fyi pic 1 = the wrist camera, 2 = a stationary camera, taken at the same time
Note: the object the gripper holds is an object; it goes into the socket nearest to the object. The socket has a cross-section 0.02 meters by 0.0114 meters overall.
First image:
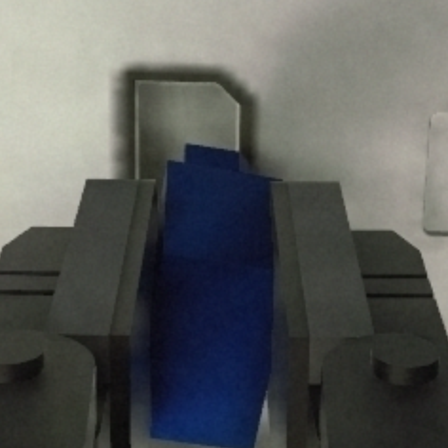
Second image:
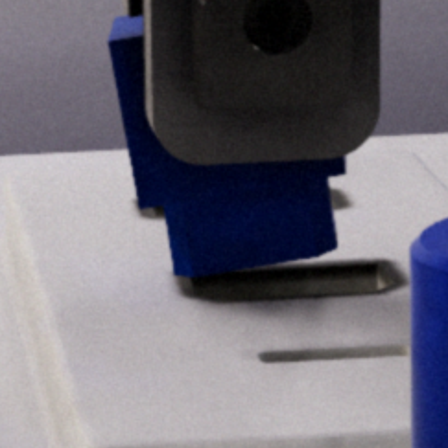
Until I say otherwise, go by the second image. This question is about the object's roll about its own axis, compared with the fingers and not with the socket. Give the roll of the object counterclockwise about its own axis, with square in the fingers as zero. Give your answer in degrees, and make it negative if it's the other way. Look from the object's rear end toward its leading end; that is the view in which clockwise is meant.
-9.4
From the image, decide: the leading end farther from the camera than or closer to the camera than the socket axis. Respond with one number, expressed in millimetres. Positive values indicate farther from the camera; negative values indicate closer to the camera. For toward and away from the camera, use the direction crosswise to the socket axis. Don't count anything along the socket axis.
-3.0
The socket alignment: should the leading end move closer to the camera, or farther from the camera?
Farther
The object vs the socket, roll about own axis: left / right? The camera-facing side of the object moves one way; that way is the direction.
Left
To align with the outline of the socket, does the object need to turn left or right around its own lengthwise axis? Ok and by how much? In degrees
Right, 9.0°
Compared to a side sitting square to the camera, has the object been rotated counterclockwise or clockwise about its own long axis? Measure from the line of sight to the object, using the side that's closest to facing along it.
Clockwise
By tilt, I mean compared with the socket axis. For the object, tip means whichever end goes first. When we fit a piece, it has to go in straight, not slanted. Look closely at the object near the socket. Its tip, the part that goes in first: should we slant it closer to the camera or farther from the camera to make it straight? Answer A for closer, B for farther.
A
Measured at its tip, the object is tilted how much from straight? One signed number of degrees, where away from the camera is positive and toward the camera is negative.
+2.1°
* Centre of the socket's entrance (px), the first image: (186,169)
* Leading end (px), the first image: (208,215)
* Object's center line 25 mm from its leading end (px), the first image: (209,352)
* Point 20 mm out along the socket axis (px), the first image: (182,242)
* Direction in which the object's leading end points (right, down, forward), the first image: [-0.04, -0.46, 0.89]
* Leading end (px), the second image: (255,257)
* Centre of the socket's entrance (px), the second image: (291,281)
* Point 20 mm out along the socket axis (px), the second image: (288,89)
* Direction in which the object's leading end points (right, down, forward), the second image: [0.19, 0.94, 0.29]
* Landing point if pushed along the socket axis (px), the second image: (256,288)
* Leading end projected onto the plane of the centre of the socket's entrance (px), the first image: (208,203)
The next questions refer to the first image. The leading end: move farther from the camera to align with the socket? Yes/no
No
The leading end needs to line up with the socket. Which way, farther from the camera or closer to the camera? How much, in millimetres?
Closer, 3.9 mm
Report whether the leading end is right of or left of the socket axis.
Right
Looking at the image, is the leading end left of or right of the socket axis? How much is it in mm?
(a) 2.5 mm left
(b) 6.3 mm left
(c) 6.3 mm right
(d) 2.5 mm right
d
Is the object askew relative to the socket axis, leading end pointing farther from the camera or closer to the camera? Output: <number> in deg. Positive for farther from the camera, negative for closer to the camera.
-8.7
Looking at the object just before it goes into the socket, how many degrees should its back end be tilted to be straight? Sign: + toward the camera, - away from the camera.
+8.7°
